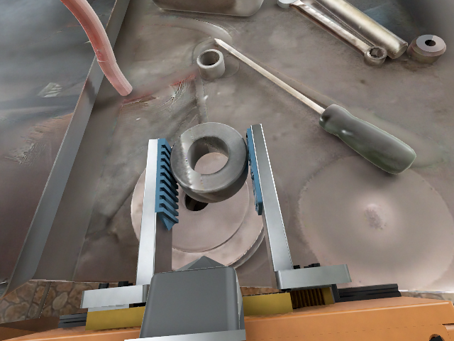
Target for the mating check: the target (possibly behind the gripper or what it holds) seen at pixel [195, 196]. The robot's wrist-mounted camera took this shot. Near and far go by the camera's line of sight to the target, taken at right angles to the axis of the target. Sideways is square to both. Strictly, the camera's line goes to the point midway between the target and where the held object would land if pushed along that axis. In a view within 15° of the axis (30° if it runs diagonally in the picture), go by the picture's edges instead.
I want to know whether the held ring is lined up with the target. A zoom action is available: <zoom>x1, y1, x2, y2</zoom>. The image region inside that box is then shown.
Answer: <zoom>120, 80, 360, 320</zoom>
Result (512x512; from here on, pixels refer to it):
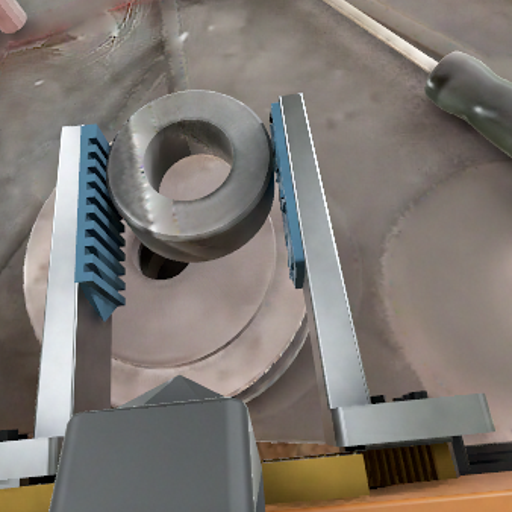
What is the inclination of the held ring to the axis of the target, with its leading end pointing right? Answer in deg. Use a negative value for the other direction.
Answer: -1.1
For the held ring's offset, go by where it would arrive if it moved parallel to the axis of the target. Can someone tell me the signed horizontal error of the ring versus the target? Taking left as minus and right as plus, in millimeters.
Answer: +19.2 mm
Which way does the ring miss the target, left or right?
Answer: right
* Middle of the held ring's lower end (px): x=198, y=189
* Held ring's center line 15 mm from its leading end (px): x=189, y=164
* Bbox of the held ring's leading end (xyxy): [124, 125, 274, 263]
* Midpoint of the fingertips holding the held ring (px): x=189, y=137
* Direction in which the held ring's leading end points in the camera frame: [0.11, 0.43, 0.90]
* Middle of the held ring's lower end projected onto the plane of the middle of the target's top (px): x=219, y=240
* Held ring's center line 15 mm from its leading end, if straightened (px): x=188, y=164
